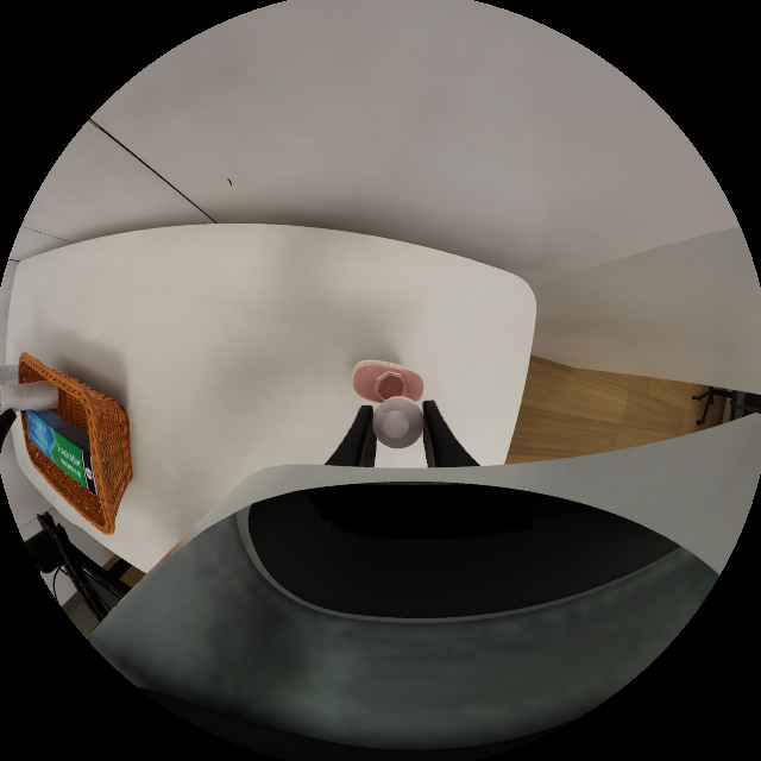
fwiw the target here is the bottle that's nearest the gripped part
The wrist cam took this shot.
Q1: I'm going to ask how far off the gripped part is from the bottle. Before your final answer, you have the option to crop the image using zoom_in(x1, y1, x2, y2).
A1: zoom_in(330, 340, 450, 460)
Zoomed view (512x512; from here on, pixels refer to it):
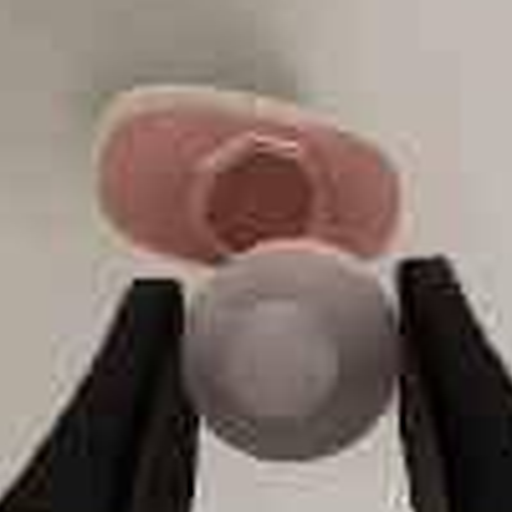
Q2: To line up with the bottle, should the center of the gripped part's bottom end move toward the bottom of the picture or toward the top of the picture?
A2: Up
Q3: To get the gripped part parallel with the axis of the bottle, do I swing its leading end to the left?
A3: Yes
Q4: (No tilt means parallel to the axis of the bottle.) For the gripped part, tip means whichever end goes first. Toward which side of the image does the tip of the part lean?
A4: Right
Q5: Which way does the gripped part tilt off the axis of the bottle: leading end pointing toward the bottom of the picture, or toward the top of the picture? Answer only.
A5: Down
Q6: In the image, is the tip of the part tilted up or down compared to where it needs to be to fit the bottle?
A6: down
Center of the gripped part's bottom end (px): x=295, y=337
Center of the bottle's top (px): x=268, y=212
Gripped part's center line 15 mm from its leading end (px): x=288, y=360
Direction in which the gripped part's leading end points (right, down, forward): [0.12, -0.03, 0.99]
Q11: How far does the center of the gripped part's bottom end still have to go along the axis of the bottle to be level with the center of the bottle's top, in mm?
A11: Can't tell exactly from nearly end-on: about 0 to 15 mm. A side view would help.
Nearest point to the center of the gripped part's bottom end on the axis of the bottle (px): x=278, y=226
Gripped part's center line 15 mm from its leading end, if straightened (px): x=312, y=370
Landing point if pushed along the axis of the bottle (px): x=284, y=316
